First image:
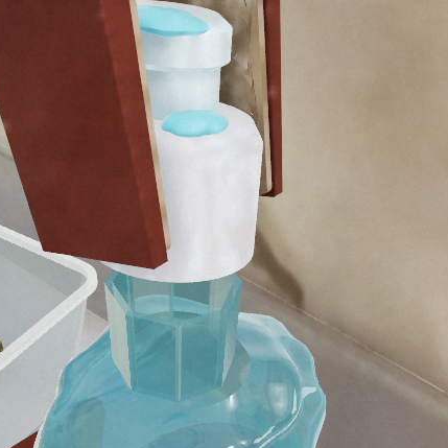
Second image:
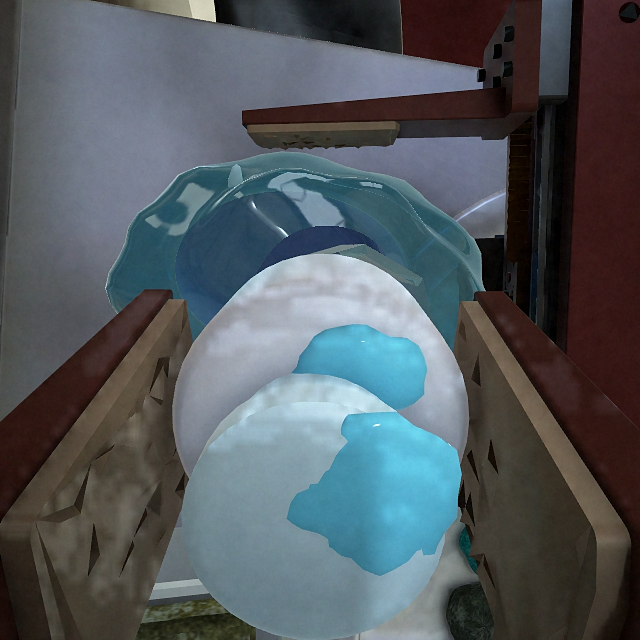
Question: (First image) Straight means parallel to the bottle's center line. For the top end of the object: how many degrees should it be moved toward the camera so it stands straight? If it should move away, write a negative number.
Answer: +10°
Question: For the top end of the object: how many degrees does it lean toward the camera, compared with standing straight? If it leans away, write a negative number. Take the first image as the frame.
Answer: -10°
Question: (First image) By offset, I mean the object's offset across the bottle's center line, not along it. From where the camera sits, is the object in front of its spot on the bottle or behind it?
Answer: behind
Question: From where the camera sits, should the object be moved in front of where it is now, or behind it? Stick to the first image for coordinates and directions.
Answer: in front
